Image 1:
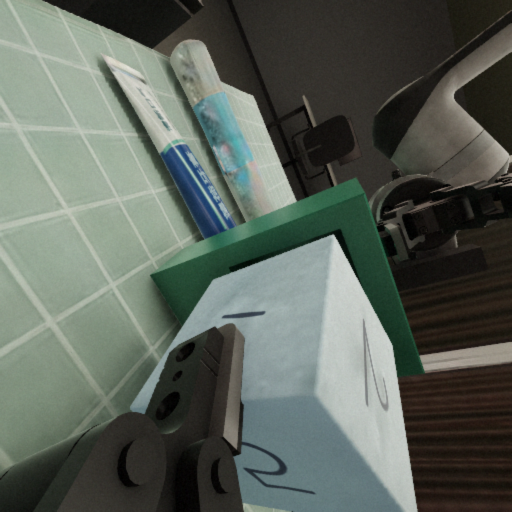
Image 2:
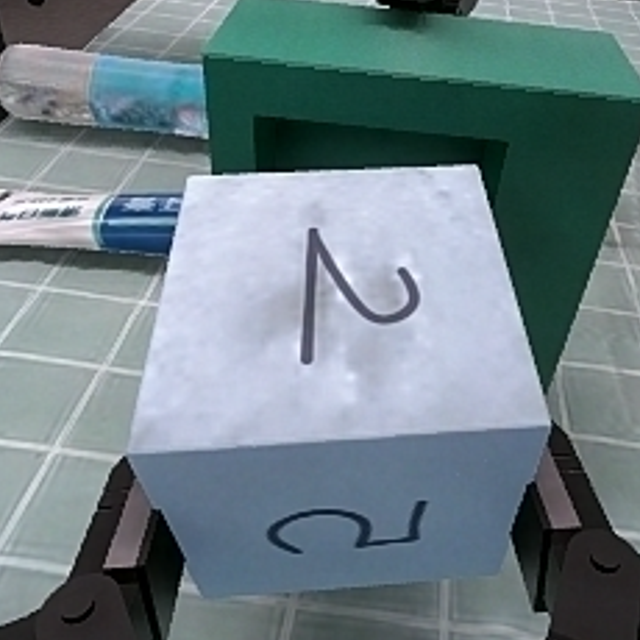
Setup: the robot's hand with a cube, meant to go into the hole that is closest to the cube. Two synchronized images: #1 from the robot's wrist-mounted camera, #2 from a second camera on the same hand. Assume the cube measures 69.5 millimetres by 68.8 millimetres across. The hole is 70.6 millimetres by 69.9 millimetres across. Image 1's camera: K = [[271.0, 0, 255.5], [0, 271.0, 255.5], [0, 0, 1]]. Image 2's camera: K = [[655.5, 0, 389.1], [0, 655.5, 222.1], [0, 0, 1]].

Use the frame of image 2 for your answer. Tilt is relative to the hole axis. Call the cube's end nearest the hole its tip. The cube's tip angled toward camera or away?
toward
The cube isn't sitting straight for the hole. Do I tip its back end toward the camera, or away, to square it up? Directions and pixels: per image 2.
Toward
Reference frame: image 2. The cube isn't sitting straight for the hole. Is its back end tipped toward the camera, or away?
Away
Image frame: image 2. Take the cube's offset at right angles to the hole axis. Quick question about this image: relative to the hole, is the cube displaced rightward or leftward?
It's displaced leftward.
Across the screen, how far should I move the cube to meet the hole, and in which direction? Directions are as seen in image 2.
8 mm to the right
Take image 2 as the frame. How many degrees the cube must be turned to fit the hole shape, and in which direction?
5° clockwise
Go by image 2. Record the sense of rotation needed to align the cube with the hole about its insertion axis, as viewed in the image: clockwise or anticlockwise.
clockwise
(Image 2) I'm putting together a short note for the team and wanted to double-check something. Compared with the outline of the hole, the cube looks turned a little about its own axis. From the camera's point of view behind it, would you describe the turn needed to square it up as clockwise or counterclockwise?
Clockwise
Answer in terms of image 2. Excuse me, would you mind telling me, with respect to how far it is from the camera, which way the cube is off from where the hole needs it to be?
Too near the camera
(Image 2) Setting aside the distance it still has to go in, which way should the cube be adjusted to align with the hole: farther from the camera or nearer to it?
Farther
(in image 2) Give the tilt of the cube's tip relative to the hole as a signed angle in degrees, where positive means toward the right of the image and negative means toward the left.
-8°
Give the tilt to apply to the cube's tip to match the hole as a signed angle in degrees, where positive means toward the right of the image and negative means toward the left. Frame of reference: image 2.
+8°
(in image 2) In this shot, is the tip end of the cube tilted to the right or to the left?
It's tilted to the left.
